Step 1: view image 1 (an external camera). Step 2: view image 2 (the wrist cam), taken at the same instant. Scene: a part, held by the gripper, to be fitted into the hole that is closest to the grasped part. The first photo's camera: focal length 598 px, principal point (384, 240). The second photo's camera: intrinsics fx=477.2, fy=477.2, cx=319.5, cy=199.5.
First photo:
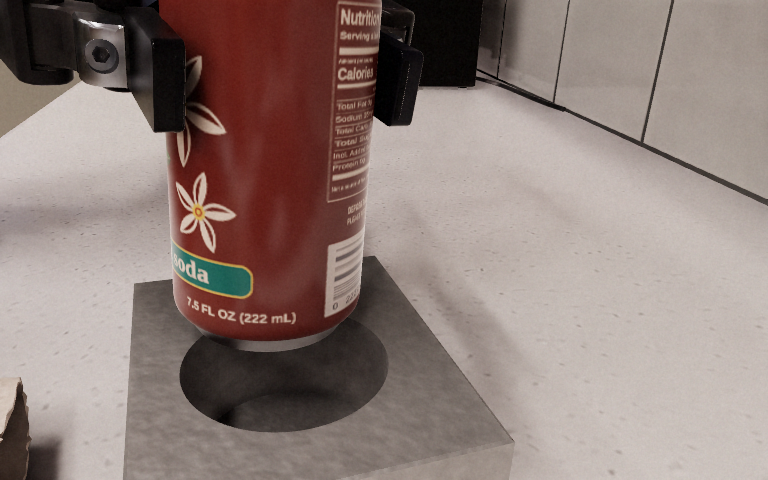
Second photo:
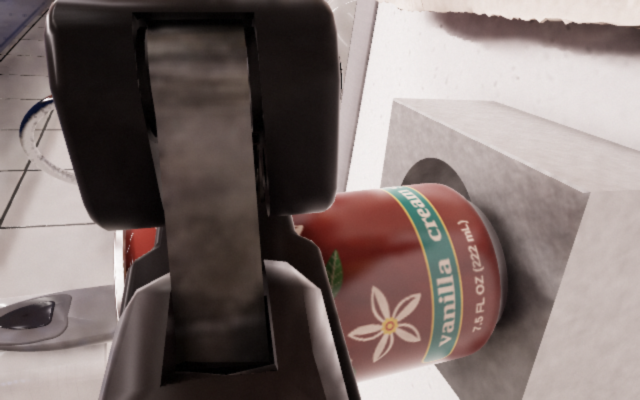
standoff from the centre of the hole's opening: 1.7 mm
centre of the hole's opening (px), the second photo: (430, 234)
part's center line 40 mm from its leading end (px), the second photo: (353, 283)
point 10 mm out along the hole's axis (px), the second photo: (406, 236)
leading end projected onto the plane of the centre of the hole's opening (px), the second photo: (466, 263)
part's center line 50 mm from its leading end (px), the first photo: (271, 162)
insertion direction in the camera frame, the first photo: [-0.04, 0.91, 0.41]
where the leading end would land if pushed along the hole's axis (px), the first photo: (269, 318)
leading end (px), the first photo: (268, 313)
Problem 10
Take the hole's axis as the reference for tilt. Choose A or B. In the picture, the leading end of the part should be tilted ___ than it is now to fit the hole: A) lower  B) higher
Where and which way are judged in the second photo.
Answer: A
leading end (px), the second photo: (461, 264)
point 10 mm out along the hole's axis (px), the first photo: (285, 331)
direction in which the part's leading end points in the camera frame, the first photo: [-0.08, 0.93, 0.37]
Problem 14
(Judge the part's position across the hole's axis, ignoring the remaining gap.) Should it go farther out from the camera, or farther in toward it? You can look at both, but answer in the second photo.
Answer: Farther out from the camera, 21.1 mm.
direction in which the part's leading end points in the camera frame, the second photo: [0.94, -0.10, 0.31]
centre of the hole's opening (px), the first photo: (286, 360)
